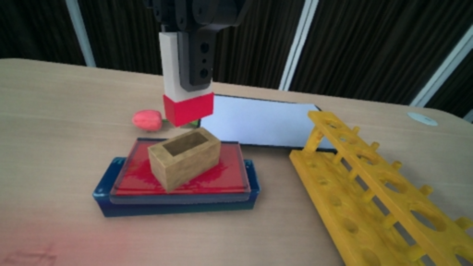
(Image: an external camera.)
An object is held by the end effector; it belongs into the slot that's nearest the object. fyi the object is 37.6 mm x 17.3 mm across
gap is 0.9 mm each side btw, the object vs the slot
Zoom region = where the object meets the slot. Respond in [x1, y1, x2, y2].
[140, 60, 250, 170]
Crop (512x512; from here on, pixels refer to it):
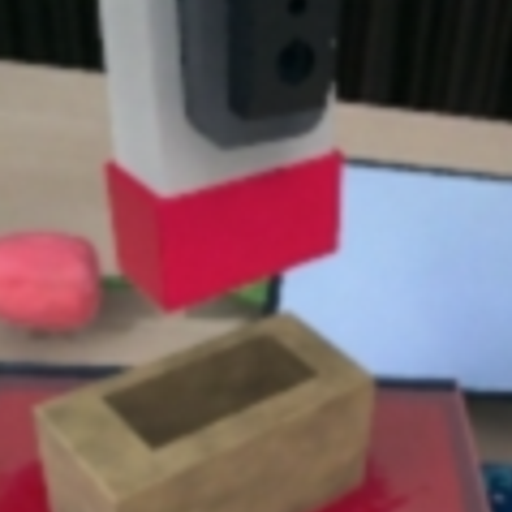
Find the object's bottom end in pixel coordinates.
(233, 261)
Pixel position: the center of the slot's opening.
(215, 385)
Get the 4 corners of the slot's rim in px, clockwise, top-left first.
(100, 397), (267, 332), (320, 375), (152, 451)
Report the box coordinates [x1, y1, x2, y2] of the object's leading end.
[116, 216, 339, 316]
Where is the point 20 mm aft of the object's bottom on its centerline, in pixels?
(229, 163)
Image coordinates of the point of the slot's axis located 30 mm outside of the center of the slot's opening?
(213, 259)
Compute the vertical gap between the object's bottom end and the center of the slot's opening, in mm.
28.5 mm
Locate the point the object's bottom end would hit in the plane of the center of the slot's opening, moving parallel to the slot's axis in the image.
(233, 378)
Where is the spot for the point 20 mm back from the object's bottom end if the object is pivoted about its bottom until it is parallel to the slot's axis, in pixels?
(233, 163)
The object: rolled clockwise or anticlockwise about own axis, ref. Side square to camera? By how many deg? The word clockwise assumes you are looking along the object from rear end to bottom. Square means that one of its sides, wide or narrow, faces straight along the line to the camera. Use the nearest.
anticlockwise, 33 degrees
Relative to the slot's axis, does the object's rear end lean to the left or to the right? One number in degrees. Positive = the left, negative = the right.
2
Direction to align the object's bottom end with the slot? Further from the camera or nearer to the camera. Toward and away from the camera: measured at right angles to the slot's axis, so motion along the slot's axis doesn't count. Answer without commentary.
nearer
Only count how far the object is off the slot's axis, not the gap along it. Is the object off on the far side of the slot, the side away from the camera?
Yes
